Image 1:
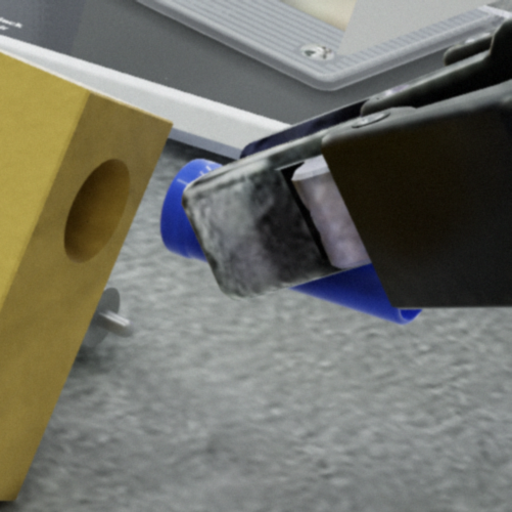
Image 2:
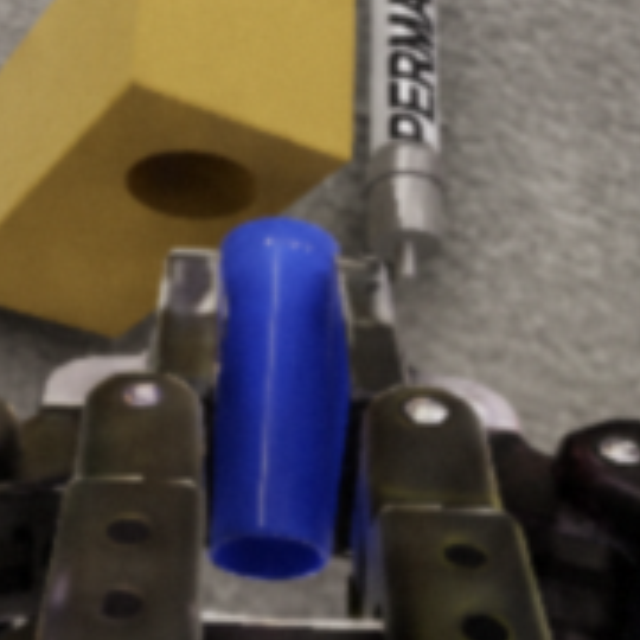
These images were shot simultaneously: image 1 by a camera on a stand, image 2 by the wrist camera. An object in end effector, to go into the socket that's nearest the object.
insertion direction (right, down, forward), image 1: [-0.79, -0.40, 0.47]
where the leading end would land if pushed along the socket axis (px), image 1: [139, 185]
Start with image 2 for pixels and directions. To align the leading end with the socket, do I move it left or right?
left
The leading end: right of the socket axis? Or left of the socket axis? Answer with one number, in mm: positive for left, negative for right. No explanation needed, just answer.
-13.0
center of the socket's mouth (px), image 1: [97, 211]
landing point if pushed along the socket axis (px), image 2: [282, 190]
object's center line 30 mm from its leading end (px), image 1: [336, 253]
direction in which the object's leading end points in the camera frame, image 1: [-0.80, -0.30, 0.52]
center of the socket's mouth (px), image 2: [192, 186]
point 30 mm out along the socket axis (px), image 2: [176, 380]
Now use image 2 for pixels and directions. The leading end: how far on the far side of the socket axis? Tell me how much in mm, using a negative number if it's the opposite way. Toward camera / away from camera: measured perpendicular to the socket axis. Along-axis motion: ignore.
-0.3
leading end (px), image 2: [279, 249]
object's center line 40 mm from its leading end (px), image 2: [269, 517]
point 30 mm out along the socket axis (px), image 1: [244, 278]
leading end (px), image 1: [184, 205]
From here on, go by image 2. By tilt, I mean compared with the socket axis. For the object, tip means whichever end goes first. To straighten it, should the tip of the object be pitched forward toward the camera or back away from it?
The tip should be pitched forward toward the camera.
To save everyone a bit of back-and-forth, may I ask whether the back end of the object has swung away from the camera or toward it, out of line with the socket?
Toward
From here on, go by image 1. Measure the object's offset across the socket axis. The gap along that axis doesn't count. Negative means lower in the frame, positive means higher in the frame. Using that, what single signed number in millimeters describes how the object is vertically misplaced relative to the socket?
+7.1 mm
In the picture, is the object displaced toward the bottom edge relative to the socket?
No
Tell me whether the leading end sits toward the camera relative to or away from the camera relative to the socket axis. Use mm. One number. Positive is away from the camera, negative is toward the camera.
10.8
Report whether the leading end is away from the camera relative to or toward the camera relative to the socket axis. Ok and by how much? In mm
away, 10.8 mm
